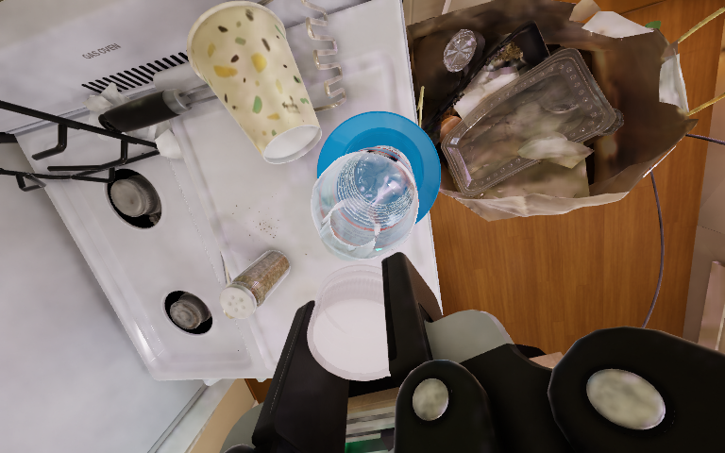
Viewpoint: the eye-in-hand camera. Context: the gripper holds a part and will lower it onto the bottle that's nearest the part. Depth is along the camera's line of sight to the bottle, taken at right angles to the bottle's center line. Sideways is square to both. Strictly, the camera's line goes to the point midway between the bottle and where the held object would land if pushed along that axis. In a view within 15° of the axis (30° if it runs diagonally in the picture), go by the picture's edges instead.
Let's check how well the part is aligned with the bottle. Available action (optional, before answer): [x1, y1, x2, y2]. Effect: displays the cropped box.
[300, 160, 500, 360]
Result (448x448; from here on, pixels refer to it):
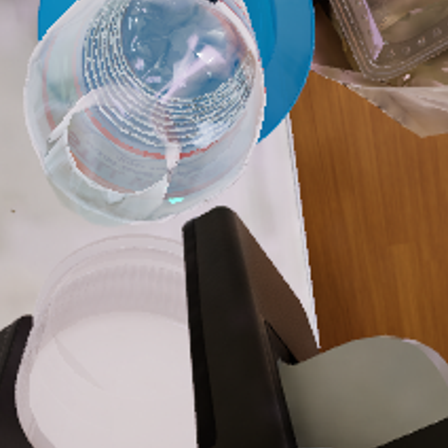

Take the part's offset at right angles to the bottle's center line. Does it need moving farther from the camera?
No.

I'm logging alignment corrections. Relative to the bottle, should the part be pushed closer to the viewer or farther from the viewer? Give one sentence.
It should be pushed closer to the viewer.

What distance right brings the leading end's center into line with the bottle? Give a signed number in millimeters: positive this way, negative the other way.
-14.1

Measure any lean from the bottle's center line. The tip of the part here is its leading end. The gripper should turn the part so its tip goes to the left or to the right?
So the tip goes to the right.

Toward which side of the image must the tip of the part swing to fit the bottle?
Right

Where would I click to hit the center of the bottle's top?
(106, 168)

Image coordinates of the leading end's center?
(139, 327)

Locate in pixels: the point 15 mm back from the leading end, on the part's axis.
(131, 414)

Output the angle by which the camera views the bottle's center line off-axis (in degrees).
24.3°

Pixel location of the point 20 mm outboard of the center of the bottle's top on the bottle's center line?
(80, 213)

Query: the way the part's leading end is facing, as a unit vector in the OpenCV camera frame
[0.06, -0.35, 0.93]

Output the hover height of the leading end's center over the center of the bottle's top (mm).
35.6 mm

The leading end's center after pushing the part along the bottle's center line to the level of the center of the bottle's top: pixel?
(168, 213)
